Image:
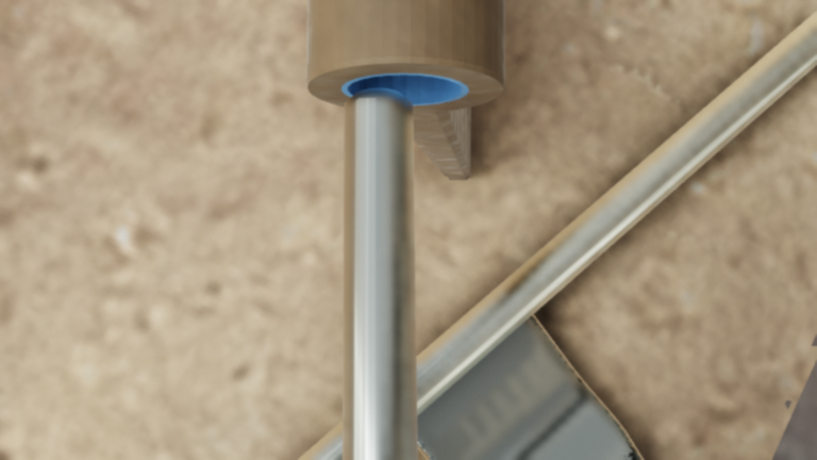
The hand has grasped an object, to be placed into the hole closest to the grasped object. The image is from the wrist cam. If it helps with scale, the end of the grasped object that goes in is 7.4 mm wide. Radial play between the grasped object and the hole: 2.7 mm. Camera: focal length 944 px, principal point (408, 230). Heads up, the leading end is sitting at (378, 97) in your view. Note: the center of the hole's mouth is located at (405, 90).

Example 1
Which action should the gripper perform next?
Swing the object's back end 8 deg away from the viewer, pivoting on its leading end. Move the object 2.9 mm to the right and 3.2 mm away from the viewer. Then push it straight in.
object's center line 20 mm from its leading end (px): (379, 280)
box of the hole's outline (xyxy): [347, 74, 463, 104]
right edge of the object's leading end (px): (412, 97)
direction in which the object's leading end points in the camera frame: [-0.01, -0.97, 0.24]
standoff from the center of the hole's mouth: 1.6 mm
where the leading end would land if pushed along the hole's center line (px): (378, 82)
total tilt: 8 deg
